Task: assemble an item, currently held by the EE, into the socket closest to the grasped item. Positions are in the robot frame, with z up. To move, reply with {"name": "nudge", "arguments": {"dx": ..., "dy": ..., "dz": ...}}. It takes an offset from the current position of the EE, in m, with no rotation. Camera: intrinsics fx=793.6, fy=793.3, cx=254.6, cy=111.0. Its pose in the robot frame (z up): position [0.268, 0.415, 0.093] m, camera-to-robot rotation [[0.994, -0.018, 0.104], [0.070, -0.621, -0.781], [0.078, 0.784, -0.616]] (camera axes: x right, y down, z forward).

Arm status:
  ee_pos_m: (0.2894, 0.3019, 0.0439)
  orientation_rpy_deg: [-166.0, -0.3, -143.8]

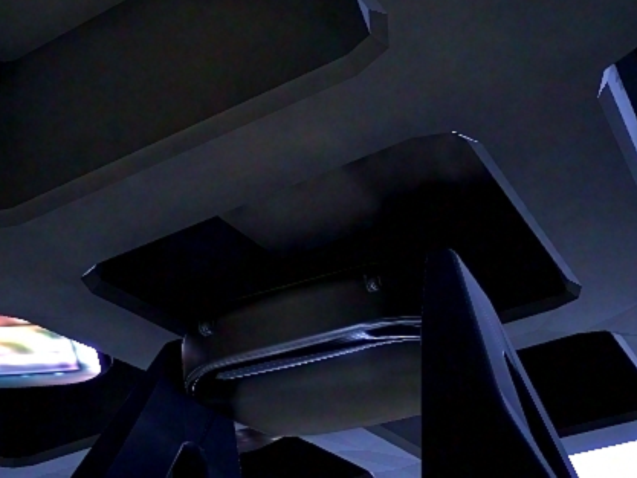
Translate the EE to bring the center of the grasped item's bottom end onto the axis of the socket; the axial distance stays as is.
{"name": "nudge", "arguments": {"dx": 0.0022, "dy": 0.0042, "dz": 0.0000}}
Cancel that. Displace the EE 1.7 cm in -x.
{"name": "nudge", "arguments": {"dx": -0.0170, "dy": 0.0000, "dz": 0.0000}}
